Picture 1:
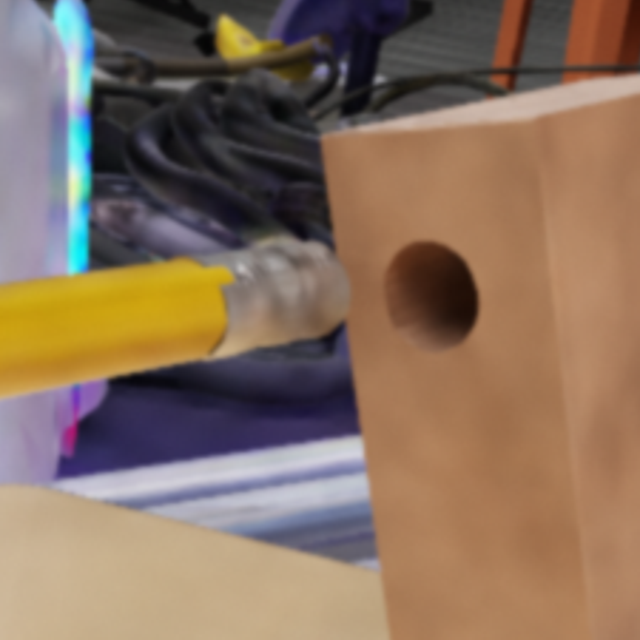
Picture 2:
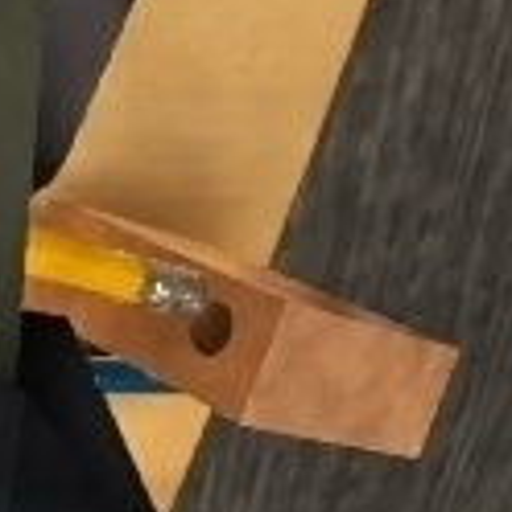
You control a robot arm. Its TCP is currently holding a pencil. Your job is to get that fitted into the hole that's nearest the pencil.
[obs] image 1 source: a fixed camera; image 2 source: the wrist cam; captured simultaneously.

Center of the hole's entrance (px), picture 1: [429, 296]
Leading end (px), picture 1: [310, 289]
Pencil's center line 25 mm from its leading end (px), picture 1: [97, 326]
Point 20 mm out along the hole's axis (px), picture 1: [286, 345]
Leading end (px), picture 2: [189, 295]
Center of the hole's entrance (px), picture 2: [211, 328]
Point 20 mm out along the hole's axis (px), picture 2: [123, 305]
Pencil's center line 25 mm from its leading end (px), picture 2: [79, 265]
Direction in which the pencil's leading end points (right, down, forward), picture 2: [0.73, 0.26, 0.63]
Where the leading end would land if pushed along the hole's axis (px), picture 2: [231, 306]
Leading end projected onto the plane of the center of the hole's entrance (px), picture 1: [380, 268]

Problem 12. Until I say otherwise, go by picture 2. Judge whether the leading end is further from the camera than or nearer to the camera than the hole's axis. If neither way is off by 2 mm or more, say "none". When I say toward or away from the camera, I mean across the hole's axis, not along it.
Nearer

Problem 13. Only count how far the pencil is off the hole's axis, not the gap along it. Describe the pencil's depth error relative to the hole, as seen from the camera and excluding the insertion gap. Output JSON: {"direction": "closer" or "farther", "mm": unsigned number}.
{"direction": "closer", "mm": 3.1}

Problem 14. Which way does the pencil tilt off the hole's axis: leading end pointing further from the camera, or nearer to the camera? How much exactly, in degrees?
Further, 4 degrees

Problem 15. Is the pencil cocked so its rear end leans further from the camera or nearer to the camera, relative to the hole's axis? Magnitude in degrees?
Nearer, 4 degrees

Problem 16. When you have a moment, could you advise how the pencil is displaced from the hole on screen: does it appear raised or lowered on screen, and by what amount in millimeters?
Raised, 4.3 mm

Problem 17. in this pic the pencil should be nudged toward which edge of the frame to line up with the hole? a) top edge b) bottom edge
b

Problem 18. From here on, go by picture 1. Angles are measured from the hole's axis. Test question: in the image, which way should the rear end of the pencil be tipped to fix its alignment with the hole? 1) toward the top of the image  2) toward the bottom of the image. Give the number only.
2

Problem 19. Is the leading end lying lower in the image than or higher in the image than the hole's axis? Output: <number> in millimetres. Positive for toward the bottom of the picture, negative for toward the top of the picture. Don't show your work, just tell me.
-3.5

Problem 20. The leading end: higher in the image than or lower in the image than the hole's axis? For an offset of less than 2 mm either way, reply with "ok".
Higher
